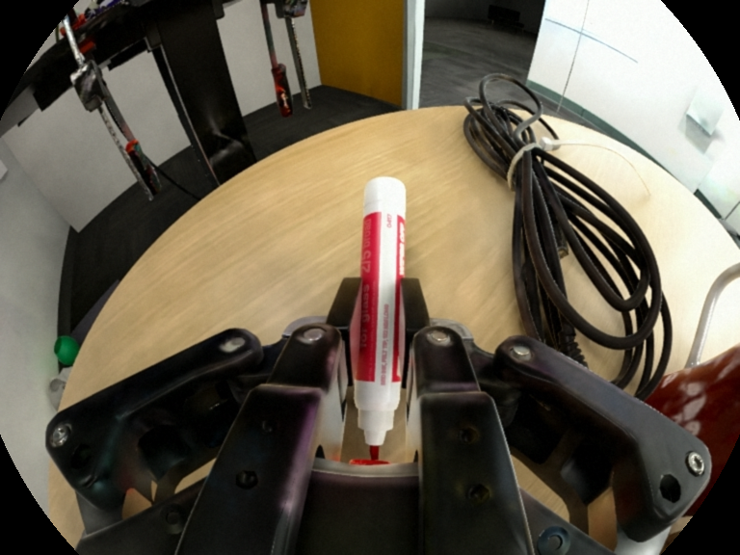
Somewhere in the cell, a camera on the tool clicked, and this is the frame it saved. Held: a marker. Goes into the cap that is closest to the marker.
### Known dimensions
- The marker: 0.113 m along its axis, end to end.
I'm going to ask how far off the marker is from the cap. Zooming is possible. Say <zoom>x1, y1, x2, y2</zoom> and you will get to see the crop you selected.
<zoom>330, 400, 430, 500</zoom>
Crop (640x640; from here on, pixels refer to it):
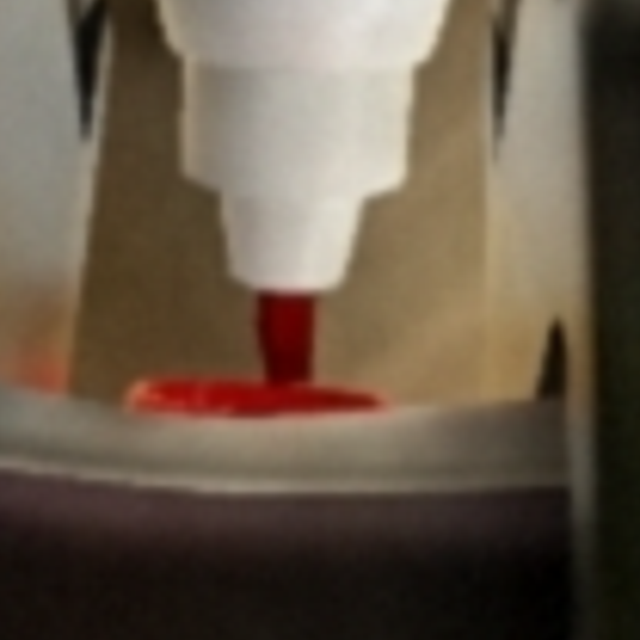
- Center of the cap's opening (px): (262, 399)
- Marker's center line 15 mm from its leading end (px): (297, 143)
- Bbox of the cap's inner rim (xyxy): [143, 386, 382, 413]
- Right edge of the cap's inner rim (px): (382, 402)
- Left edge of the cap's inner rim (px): (142, 393)
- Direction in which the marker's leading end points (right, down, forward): [-0.05, 0.96, -0.29]
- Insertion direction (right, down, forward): [-0.04, 0.85, -0.52]
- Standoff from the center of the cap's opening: 1 mm
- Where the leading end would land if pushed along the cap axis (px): (283, 399)
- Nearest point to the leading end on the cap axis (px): (263, 377)
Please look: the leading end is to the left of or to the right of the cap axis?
Right
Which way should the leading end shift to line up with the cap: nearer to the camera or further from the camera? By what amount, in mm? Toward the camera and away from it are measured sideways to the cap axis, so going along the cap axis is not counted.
Hard to tell from this view: probably between 5 mm nearer and 9 mm further. I'd look again from closer, or from another side.
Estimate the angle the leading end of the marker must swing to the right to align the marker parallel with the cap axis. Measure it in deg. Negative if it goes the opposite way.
+1
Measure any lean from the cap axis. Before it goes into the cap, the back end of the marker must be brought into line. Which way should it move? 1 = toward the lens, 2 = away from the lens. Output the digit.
2
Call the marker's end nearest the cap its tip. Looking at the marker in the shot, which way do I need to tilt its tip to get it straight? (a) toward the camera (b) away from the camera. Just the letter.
a
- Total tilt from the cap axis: 15°
